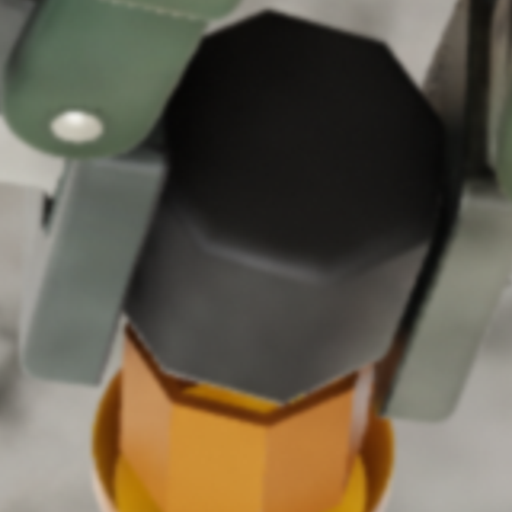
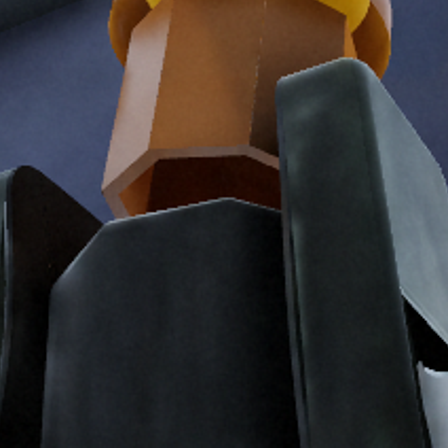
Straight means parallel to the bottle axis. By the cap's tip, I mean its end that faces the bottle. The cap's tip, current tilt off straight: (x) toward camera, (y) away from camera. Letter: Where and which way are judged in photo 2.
y
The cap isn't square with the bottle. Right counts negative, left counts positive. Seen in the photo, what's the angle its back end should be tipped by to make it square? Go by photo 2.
8°
